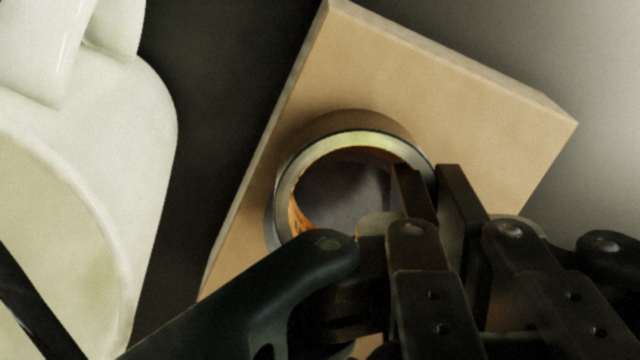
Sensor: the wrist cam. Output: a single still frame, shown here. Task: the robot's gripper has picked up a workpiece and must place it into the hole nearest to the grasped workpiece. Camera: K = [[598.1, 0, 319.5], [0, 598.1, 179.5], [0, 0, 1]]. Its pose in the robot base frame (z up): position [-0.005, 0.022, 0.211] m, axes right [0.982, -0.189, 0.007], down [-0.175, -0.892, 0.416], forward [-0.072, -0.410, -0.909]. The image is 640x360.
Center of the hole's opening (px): [345, 228]
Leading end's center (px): [351, 180]
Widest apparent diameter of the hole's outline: 145 px
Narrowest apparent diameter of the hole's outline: 125 px
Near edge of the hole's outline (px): [338, 161]
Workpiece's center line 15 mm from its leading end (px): [353, 197]
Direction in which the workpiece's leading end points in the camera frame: [0.00, -0.33, 0.94]
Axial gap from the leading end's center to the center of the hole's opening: 4.8 mm
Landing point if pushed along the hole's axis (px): [350, 174]
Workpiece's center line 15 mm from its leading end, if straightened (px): [353, 202]
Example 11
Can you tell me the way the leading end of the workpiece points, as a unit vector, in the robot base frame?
[-0.02, -0.09, -1.00]
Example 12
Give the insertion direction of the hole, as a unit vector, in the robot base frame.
[0.00, 0.00, -1.00]
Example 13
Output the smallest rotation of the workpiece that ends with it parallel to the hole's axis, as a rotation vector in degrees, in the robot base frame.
[5, -1, 0]
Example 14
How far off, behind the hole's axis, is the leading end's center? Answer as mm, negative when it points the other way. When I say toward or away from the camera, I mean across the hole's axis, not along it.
-19.5
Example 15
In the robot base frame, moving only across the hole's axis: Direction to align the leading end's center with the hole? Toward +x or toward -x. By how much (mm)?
4.9 mm -x
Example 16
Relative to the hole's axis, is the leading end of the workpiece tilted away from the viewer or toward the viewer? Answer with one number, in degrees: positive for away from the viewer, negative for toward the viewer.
5.4
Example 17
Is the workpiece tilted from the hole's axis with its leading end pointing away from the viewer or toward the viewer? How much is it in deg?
5.4° away
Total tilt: 5.5°
